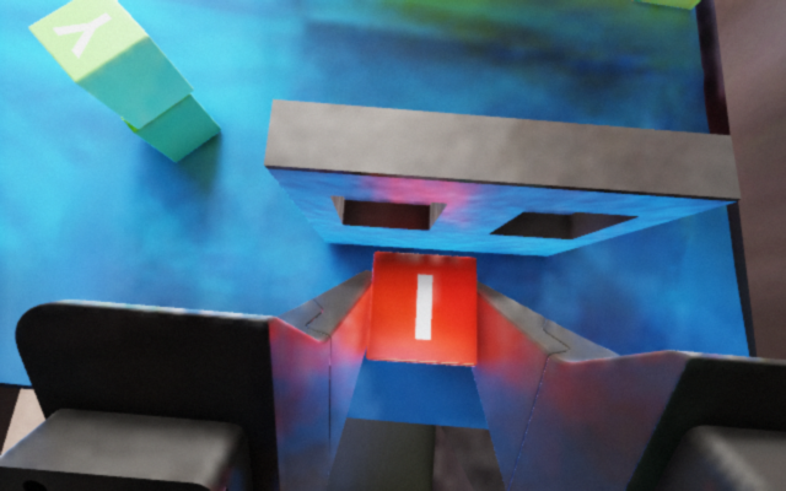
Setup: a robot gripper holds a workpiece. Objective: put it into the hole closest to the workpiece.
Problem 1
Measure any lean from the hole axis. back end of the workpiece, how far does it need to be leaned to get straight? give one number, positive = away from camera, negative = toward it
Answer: +2°
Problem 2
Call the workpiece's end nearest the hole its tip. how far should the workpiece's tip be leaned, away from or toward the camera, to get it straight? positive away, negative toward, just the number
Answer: -2°
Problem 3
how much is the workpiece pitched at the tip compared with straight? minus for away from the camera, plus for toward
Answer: -2°
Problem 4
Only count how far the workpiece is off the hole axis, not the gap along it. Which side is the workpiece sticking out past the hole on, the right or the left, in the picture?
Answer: right
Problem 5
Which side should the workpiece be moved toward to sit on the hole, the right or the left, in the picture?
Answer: left
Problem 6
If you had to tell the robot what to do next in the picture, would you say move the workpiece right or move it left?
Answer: I'd say move it left.
